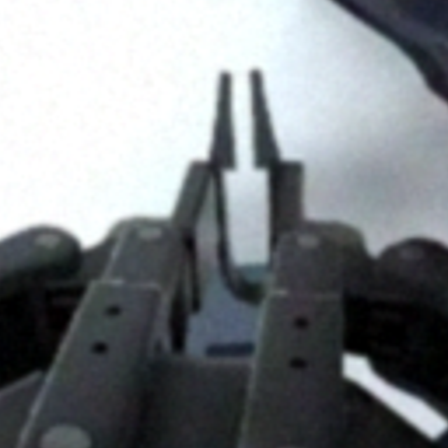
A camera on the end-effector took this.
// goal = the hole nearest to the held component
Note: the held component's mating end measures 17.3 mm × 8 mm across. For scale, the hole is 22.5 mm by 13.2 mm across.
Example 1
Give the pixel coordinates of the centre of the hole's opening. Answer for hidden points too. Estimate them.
(241, 355)
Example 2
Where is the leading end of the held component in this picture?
(253, 297)
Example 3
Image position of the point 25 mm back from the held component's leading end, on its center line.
(249, 238)
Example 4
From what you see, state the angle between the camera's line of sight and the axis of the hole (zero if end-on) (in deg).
49
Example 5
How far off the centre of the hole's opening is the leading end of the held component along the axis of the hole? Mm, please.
25.3 mm
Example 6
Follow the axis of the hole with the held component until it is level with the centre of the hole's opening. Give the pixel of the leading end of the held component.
(256, 361)
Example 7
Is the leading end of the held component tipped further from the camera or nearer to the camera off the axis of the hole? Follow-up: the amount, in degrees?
15 degrees further
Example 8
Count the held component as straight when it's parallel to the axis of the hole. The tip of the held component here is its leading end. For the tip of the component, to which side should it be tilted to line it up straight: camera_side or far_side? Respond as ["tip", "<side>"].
["tip", "camera_side"]
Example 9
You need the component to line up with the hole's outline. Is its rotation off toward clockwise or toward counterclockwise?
It's off toward clockwise.
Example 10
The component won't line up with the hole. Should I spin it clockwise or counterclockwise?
Spin it 11° counterclockwise.
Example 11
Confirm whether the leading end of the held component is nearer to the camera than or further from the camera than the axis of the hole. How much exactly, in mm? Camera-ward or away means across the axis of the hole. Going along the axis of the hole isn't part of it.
3.3 mm nearer
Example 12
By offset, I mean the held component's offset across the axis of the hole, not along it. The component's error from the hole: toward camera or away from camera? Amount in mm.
Toward camera, 3.3 mm.
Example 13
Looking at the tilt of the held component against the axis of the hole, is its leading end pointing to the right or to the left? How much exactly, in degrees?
1 degree right
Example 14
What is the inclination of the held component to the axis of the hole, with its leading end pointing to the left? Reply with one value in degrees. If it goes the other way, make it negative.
-1
